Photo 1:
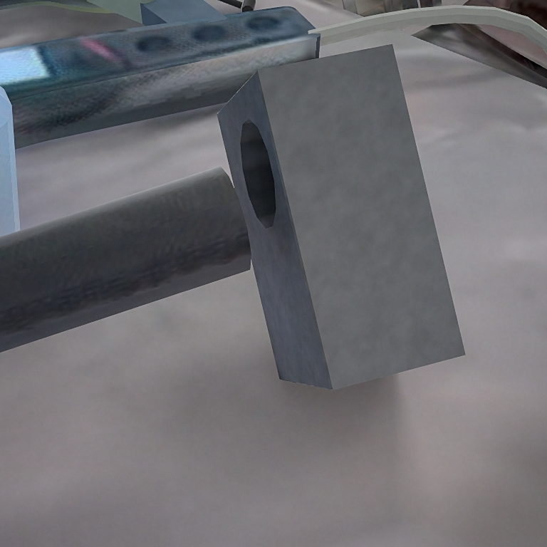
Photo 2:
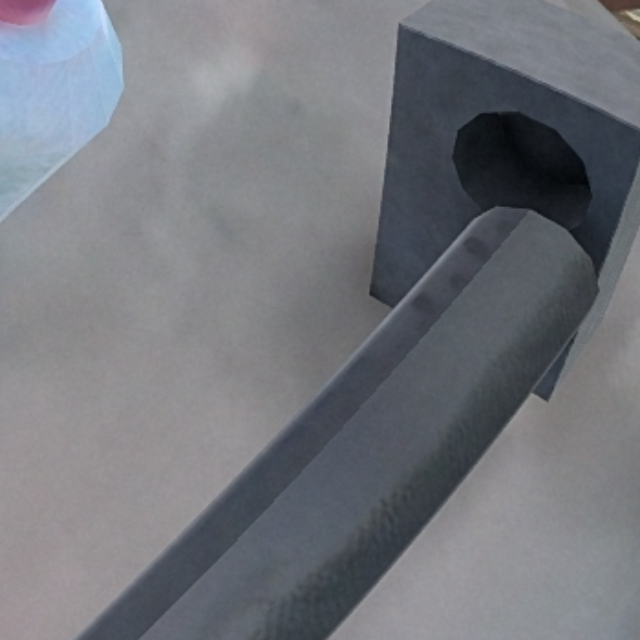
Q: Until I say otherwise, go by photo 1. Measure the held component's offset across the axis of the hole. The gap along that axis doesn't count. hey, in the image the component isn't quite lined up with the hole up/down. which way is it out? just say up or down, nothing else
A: down
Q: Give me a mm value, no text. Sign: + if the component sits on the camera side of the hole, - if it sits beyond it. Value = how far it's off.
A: 14.3
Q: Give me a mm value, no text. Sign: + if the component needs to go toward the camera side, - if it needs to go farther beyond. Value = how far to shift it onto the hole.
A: -14.3
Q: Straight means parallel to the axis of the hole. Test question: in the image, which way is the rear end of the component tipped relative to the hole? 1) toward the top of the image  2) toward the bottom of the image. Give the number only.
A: 2
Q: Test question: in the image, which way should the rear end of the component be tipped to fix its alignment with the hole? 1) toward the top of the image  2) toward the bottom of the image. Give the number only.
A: 1
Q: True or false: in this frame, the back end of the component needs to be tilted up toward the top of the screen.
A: True
